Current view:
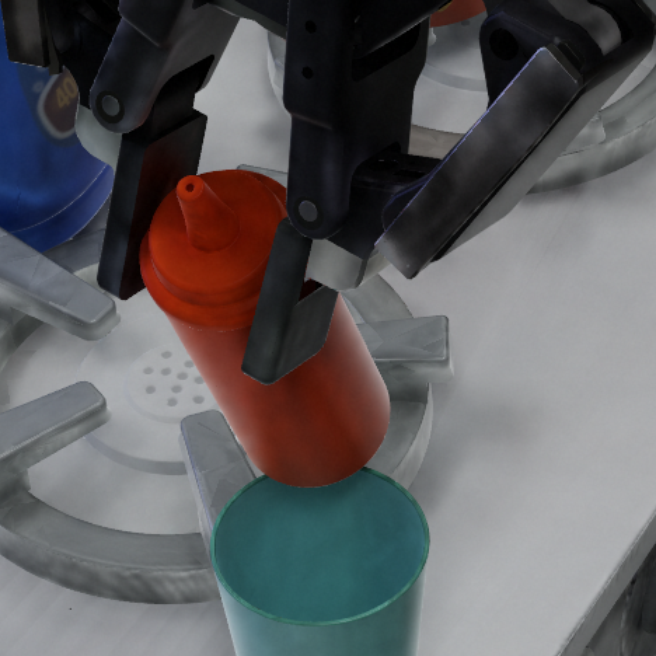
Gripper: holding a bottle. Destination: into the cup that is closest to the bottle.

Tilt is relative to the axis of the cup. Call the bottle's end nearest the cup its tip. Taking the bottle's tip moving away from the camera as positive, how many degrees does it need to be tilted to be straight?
-19°

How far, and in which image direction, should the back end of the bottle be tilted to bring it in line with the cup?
11° to the right

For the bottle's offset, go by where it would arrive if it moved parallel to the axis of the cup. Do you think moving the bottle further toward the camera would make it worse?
No
